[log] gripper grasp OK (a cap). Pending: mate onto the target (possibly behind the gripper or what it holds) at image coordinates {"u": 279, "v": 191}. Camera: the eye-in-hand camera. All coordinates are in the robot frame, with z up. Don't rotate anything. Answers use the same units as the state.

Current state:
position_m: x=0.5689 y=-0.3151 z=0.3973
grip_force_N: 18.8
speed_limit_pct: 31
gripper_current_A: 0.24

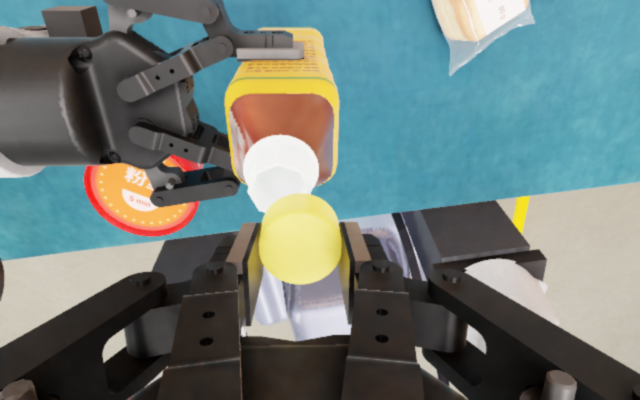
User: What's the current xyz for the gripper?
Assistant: x=0.5689 y=-0.3151 z=0.3973
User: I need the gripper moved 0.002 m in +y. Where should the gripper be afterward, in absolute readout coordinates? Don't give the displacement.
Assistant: x=0.5689 y=-0.3131 z=0.3973
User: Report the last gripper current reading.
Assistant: 0.24 A
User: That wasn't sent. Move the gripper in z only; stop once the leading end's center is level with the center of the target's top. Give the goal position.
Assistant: x=0.5689 y=-0.3151 z=0.3892
